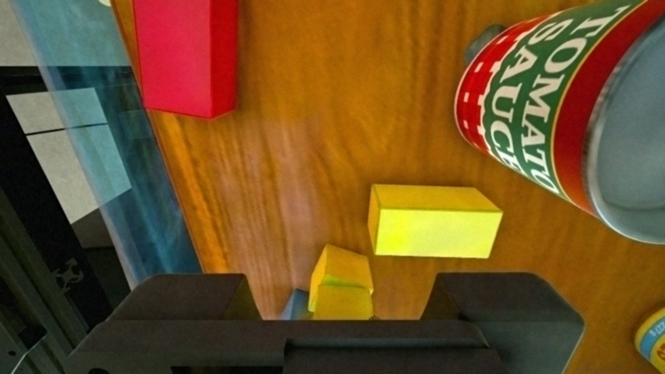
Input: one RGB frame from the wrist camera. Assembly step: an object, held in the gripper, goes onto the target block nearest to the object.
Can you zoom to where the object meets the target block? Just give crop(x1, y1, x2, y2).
crop(300, 250, 410, 360)
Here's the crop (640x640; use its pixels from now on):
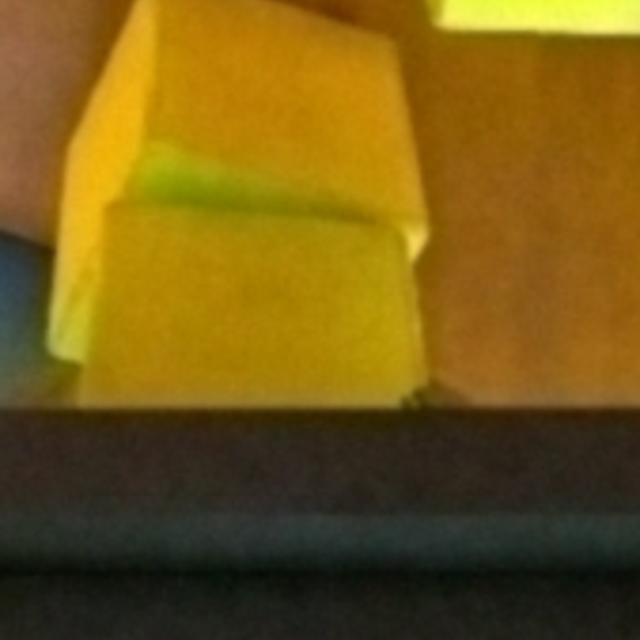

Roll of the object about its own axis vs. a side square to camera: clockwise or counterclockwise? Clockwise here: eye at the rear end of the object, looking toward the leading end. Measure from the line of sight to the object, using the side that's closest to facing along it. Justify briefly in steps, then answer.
Across its leading end, its midline runs from (89, 310) to (384, 339)
Square to the camera, that would run from (88, 325) to (386, 324)
So it's rolled about 8° clockwise
Answer: Clockwise

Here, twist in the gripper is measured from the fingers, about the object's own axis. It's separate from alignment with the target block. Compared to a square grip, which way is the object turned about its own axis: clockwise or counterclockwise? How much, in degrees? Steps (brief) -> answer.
Across its leading end, its midline runs from (89, 310) to (384, 339)
Square in the fingers, that would run from (88, 324) to (386, 324)
So it's rolled about 8° clockwise
Answer: Clockwise, 8°

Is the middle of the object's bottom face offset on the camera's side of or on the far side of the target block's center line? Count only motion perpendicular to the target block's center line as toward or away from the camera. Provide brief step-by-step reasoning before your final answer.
Leading end at (237, 324), target block at (234, 296)
Gap along the axis ≈ 1.1 mm
Pushed straight on, it lands at (237, 316)
Its miss has a component of 20.1 px away from the camera
Scale that way ≈ 7.64 px/mm
Offset = 20.1 / 7.64 = 2.6 mm
Answer: Far side

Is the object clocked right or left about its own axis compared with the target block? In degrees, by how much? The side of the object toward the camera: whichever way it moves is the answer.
Left, 15°

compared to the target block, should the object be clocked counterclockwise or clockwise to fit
clockwise

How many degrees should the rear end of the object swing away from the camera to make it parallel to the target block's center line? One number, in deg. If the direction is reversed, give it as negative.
-1

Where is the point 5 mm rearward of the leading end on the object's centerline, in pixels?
(237, 367)

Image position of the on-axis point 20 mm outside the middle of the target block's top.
(239, 478)

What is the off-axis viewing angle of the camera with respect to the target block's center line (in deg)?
46°

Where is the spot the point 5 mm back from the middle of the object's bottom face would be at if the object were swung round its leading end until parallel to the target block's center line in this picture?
(238, 367)

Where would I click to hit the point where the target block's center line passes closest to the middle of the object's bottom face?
(234, 304)

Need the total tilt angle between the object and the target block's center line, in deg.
1°
